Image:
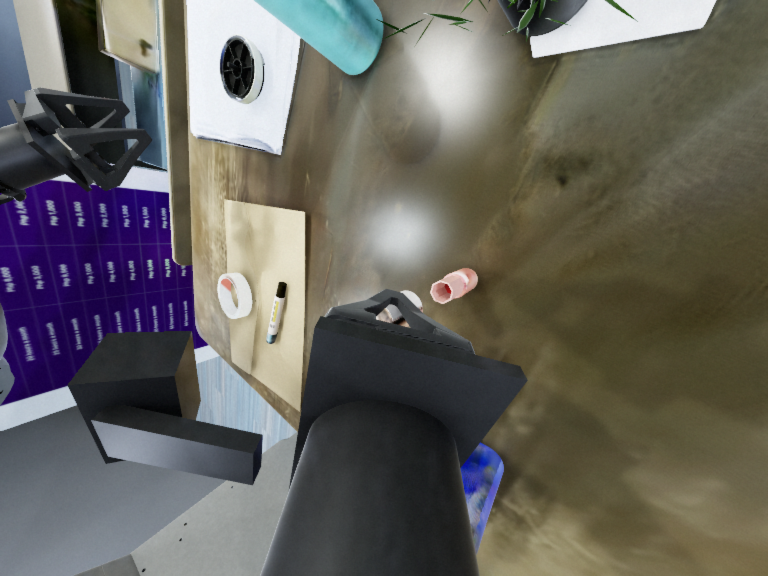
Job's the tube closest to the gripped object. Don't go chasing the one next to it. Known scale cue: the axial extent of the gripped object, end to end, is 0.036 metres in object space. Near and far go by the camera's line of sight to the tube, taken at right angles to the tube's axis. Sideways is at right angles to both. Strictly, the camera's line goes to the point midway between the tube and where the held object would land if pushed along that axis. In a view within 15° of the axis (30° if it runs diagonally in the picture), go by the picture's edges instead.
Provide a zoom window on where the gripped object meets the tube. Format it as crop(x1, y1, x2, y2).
crop(350, 250, 480, 380)
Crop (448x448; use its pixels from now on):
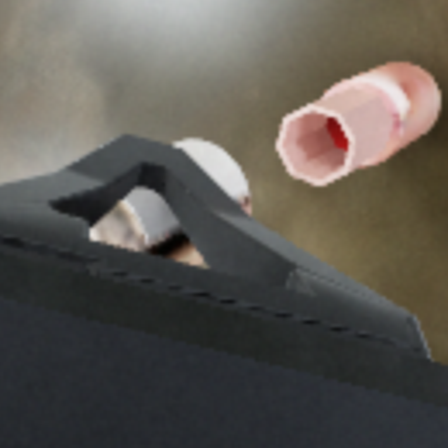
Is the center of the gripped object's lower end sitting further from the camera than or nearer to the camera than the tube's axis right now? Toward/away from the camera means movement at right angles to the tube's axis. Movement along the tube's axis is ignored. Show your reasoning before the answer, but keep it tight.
Leading end at (203, 194), tube at (315, 145)
Gap along the axis ≈ 35.8 mm
Pushed straight on, it lands at (267, 162)
Its miss has a component of 50.7 px further from the camera
Scale that way ≈ 3.62 px/mm
Offset = 50.7 / 3.62 = 14.0 mm
=> further
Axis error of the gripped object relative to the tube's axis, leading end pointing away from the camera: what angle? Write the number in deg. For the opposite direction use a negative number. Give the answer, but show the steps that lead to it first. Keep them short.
Leading end at (203, 194)
30 mm back along its center line: (116, 236)
If it were straight, that would be at (132, 230)
The difference has a component of 18.1 px further from the camera
At about 4.04 px/mm, that's 18.1 / 4.04 = 4.5 mm
Its back end leans asin(4.5 / 30) = 9° that way, so its leading end points nearer to the camera
=> -9
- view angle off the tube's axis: 23°
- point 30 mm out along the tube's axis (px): (266, 170)
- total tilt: 9°
